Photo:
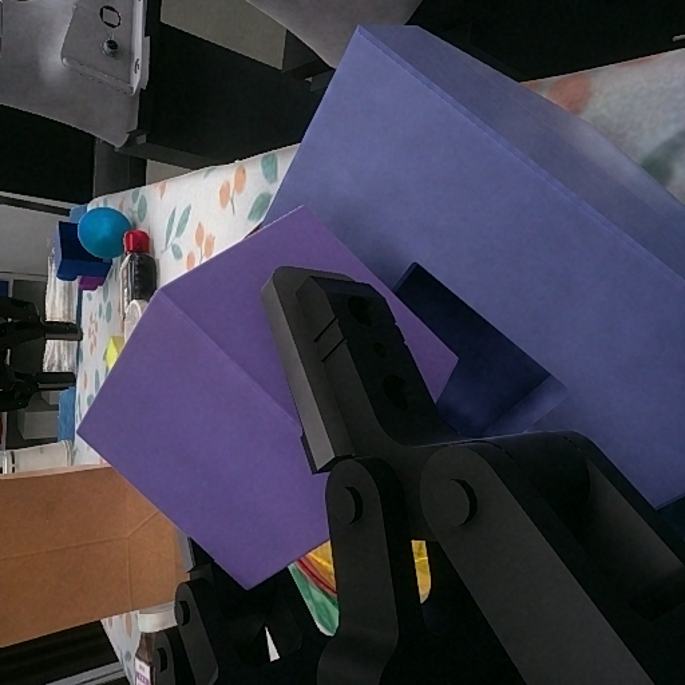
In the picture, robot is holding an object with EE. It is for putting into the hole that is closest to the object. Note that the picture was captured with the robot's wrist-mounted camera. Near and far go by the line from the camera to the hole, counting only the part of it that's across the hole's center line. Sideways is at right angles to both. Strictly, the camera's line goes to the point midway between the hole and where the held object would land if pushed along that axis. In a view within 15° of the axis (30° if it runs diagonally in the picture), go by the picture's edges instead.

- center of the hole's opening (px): (433, 386)
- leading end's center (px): (324, 343)
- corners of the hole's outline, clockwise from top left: (413, 260), (577, 393), (450, 488), (321, 380)
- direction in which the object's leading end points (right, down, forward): [0.43, -0.47, 0.78]
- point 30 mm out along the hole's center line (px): (395, 451)
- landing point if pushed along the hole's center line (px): (352, 316)
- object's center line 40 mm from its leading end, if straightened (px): (232, 433)

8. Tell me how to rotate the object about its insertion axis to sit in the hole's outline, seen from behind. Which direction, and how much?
Counterclockwise, 6.3 degrees

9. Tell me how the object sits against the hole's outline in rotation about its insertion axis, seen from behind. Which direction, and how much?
Clockwise, 6.3 degrees

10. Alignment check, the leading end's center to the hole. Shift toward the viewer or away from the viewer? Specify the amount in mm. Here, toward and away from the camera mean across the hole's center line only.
away, 2 mm

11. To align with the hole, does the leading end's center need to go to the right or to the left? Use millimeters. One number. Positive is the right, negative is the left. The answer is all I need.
+30

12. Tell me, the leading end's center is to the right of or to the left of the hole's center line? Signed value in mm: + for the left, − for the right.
+30
